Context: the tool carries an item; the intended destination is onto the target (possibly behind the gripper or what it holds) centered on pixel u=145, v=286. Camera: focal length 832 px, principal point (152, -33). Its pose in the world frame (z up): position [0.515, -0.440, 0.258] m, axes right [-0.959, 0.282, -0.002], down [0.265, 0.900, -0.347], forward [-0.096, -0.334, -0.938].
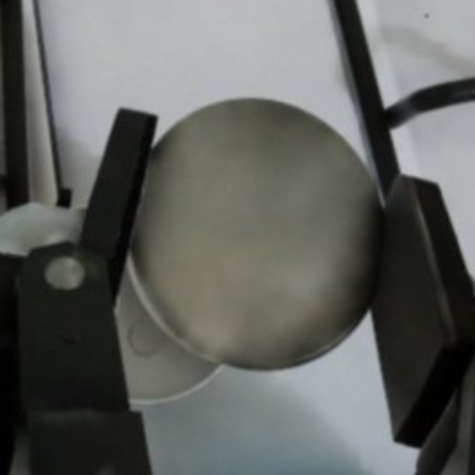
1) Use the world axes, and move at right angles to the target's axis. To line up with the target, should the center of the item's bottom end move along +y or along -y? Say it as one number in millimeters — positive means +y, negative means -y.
4
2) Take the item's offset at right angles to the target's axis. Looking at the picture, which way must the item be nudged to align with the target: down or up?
Down
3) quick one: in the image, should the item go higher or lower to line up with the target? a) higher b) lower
b
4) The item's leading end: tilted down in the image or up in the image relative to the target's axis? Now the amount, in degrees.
3° down
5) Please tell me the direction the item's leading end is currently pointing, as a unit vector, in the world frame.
[0.10, 0.03, -0.99]
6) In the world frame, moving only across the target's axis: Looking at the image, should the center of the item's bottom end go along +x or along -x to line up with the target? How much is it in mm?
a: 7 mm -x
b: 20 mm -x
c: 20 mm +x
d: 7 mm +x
c
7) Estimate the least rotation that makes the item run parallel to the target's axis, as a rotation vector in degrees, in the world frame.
[-2, 6, 0]
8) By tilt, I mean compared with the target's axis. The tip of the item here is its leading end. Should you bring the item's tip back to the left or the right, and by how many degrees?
The right, 5°
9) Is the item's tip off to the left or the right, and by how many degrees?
The left, 5°
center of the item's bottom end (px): (244, 233)
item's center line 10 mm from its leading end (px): (255, 227)
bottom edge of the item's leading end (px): (250, 367)
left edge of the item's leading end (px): (123, 232)
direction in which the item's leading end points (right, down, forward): [-0.09, 0.40, 0.91]
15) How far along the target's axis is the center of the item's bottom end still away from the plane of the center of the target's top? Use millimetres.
Unclear from nearly end-on: about 0 to 10 mm. A look from the side would settle it.
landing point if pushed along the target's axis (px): (241, 235)
